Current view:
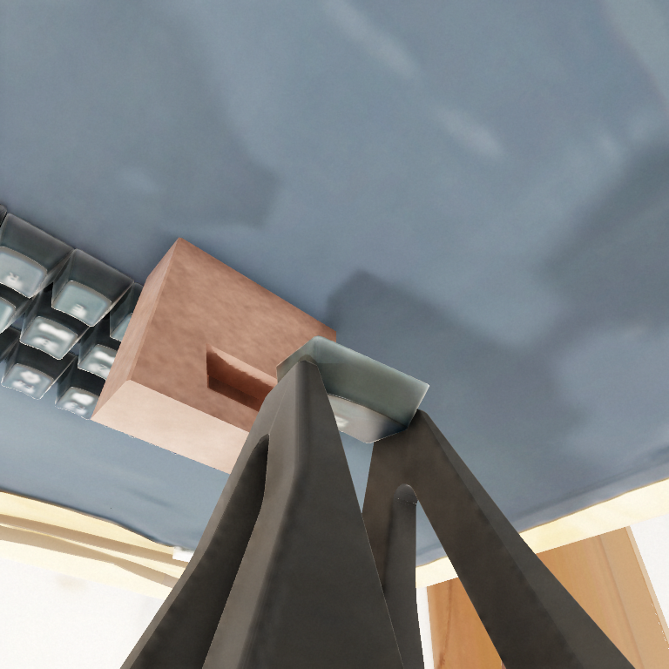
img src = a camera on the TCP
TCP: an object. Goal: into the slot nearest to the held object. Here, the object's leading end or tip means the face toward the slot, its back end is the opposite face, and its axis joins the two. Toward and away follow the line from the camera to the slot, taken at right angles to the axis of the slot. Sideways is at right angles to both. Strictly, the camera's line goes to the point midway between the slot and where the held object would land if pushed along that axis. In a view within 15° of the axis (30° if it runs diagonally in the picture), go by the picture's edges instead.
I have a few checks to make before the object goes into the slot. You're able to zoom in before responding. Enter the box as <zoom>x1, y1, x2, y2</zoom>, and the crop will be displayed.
<zoom>90, 240, 470, 620</zoom>
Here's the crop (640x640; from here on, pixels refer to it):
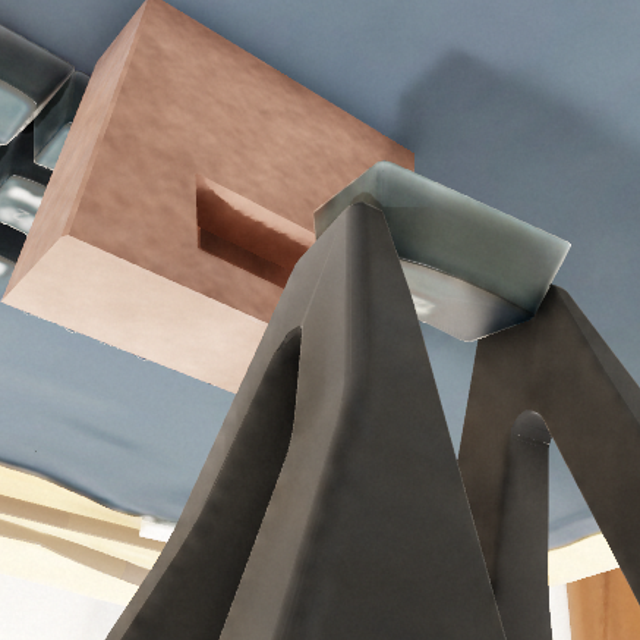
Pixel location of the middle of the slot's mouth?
(275, 248)
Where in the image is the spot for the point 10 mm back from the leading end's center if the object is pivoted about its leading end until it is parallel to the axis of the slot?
(450, 248)
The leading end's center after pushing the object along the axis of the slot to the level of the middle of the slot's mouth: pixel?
(297, 352)
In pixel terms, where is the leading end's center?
(398, 284)
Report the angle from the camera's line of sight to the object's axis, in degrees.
38
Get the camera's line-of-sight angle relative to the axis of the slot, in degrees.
46
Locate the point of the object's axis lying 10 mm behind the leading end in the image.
(441, 257)
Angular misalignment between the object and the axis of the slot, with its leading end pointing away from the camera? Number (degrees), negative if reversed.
13
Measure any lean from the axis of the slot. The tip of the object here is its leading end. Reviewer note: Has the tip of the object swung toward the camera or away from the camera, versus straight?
The tip has swung 13° away from the camera.
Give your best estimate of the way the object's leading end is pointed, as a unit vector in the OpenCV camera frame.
[-0.53, 0.42, 0.73]
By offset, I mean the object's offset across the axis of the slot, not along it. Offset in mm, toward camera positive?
8.7 mm
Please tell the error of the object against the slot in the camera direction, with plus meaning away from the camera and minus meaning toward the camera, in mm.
-8.7 mm
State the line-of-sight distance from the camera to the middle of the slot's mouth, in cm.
13.5 cm
